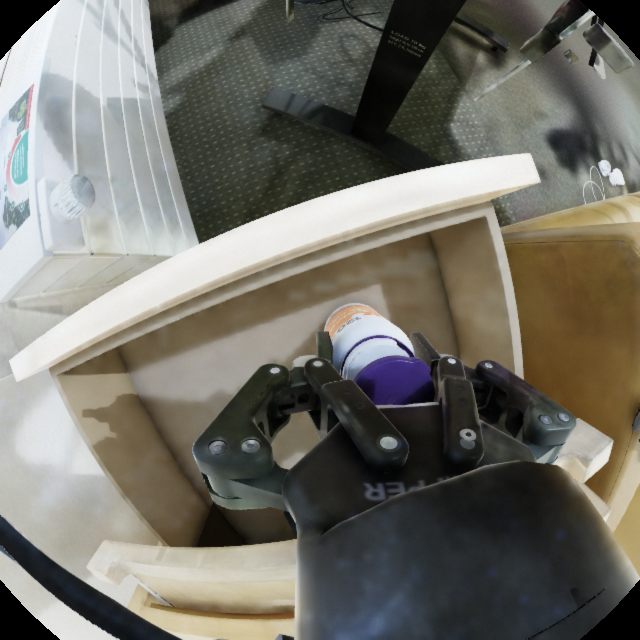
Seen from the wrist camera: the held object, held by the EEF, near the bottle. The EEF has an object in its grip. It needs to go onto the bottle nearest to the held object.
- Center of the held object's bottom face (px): x=391, y=396
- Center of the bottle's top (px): x=381, y=378
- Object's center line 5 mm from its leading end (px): x=394, y=401
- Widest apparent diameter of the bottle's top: 70 px
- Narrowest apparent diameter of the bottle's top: 62 px
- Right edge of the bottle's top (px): x=415, y=377
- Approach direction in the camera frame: [-0.03, -0.18, 0.98]
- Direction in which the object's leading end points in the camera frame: [-0.04, -0.17, 0.98]
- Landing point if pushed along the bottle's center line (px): x=381, y=379
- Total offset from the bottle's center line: 0.5 mm
